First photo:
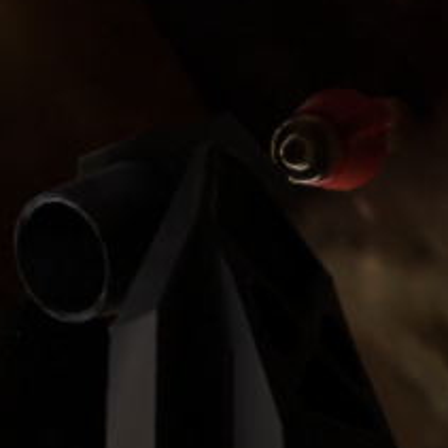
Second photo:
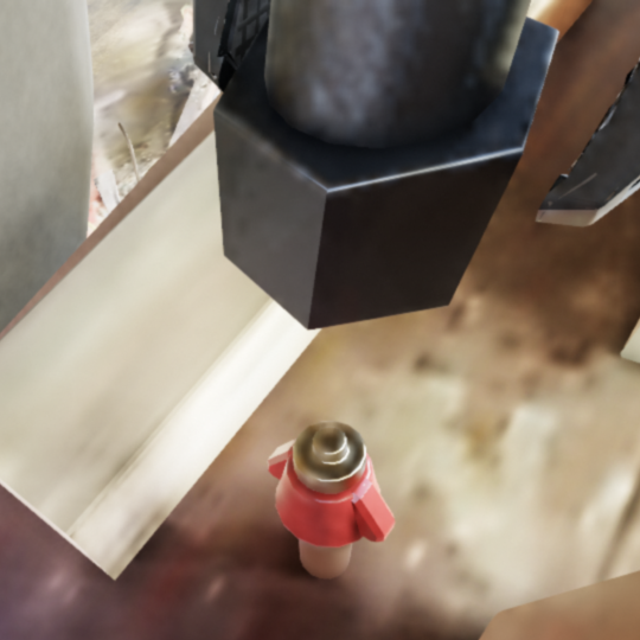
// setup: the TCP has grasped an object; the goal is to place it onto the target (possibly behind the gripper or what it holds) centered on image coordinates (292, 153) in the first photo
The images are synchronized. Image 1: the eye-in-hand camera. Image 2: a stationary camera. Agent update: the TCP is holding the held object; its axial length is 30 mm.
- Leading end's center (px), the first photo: (216, 204)
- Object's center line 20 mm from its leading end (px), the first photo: (119, 238)
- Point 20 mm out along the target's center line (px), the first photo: (238, 170)
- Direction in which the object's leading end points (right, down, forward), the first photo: [0.66, -0.11, 0.74]
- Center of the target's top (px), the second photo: (329, 439)
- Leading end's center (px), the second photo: (348, 234)
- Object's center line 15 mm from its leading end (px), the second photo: (378, 81)
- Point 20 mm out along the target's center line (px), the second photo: (334, 352)
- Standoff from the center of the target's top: 33.4 mm
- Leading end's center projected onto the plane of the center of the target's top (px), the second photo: (336, 416)
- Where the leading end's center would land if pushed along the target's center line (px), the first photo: (311, 170)
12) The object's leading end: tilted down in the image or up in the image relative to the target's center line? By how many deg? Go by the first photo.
0 degrees
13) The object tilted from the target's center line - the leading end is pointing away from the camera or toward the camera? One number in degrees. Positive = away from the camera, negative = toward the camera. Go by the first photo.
-7
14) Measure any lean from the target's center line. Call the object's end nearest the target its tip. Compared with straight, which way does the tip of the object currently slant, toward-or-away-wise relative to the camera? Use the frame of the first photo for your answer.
Toward the camera
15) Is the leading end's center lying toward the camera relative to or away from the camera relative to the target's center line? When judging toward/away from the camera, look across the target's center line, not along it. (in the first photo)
Toward
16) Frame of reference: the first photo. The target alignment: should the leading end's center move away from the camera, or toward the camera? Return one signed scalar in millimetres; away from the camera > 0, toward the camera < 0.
+2.3
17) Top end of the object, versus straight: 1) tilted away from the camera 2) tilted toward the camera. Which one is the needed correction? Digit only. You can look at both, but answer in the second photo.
1
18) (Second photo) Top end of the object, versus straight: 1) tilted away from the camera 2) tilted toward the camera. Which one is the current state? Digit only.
2
